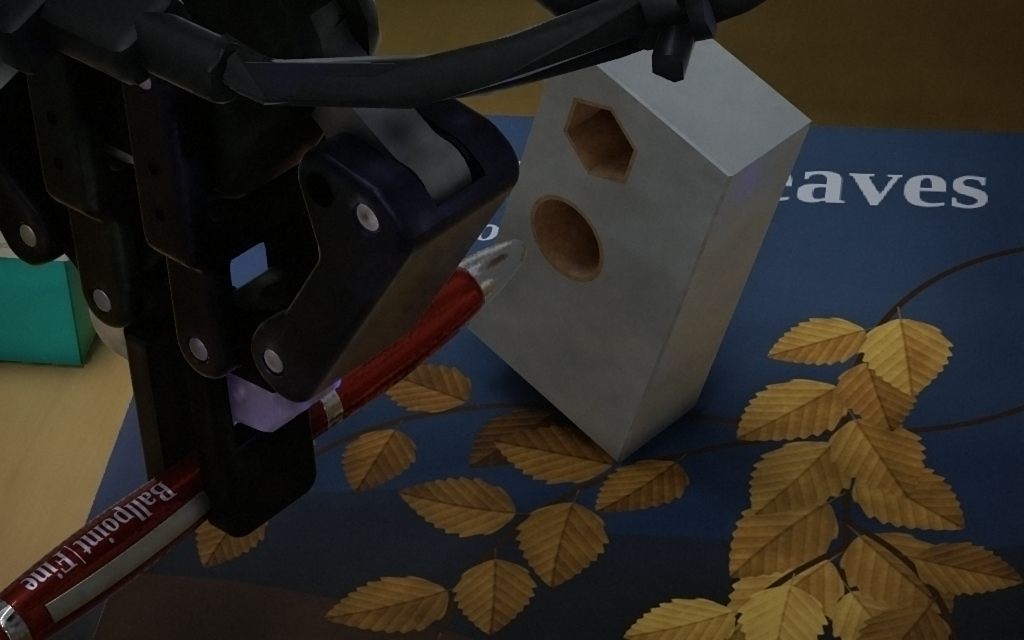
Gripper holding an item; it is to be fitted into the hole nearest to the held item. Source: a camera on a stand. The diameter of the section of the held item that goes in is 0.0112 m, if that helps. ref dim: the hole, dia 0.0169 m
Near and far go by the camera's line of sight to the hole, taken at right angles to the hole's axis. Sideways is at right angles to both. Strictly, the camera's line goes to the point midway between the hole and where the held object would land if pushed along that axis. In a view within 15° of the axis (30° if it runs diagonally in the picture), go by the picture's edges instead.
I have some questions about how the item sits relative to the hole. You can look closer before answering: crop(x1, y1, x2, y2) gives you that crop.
crop(360, 60, 670, 370)
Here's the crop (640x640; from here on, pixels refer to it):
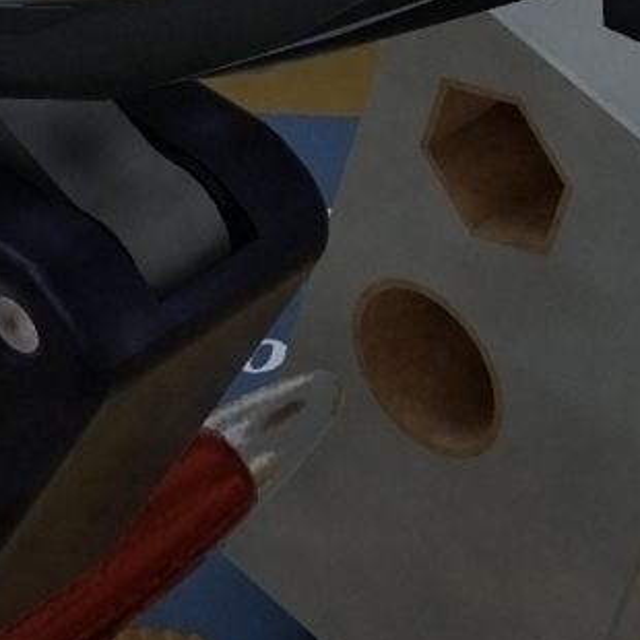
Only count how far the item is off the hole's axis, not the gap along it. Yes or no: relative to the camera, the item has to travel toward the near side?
No
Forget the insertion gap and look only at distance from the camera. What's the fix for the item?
Move it away from the camera.
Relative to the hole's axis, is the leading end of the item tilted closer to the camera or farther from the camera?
Closer
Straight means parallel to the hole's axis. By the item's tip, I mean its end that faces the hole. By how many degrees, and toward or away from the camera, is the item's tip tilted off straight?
4 degrees, toward the camera.
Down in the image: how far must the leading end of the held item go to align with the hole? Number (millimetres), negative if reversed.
+4
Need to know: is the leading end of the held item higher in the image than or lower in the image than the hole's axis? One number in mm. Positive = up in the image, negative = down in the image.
+4
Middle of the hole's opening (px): (426, 368)
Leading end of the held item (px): (332, 386)
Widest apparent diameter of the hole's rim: 180 px
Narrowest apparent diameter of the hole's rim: 106 px
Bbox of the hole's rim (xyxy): [360, 287, 494, 448]
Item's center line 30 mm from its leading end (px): (103, 556)
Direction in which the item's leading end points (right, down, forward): [0.69, -0.52, 0.50]
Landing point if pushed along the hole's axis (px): (421, 326)
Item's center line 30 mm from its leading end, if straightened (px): (106, 538)
